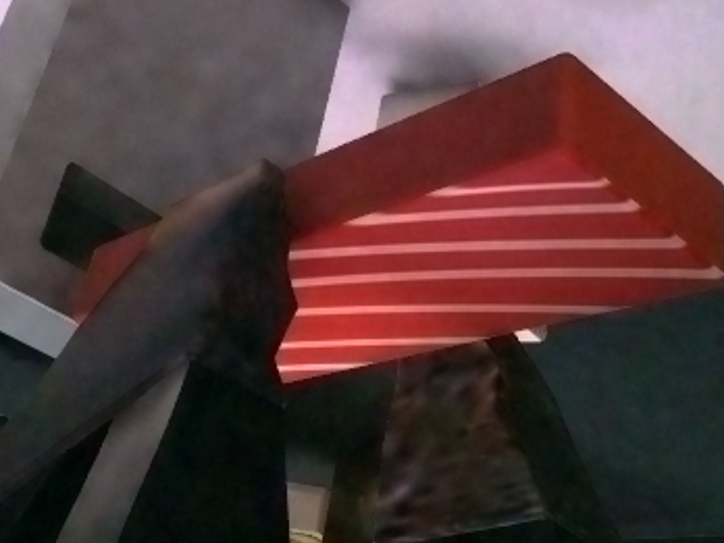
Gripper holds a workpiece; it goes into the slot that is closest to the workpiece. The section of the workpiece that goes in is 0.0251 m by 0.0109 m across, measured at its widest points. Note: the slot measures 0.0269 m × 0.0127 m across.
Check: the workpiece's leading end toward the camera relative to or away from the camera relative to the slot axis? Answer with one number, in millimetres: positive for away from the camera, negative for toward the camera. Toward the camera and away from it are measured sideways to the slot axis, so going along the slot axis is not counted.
-0.6
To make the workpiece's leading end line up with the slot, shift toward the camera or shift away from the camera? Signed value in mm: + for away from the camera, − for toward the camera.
0.6
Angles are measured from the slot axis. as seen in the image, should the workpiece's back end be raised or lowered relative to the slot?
it should be lowered.
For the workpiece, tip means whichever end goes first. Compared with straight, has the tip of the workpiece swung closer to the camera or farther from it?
farther
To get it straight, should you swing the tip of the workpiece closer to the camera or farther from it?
closer
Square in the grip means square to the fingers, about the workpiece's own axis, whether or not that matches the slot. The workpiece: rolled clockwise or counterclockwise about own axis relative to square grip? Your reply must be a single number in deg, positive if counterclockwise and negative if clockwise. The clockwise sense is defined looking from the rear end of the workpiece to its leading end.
-1
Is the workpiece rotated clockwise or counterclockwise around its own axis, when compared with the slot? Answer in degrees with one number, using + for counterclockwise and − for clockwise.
-2
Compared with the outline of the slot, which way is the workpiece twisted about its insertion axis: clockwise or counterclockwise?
It's twisted clockwise.
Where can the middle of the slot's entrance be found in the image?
(127, 245)
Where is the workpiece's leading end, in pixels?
(155, 324)
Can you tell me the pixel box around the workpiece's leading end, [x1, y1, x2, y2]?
[67, 245, 233, 400]
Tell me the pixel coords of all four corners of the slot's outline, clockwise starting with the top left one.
(69, 159), (207, 245), (184, 327), (37, 245)
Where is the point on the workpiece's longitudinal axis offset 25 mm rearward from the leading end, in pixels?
(279, 285)
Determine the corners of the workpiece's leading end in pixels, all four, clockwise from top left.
(92, 245), (233, 326), (216, 400), (67, 322)
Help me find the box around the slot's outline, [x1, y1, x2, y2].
[37, 159, 207, 327]
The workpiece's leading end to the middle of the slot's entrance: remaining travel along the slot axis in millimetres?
4.9 mm
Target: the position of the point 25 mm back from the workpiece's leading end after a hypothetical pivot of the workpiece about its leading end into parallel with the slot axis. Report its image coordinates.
(289, 313)
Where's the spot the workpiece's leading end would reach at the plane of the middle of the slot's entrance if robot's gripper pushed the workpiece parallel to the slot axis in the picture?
(132, 326)
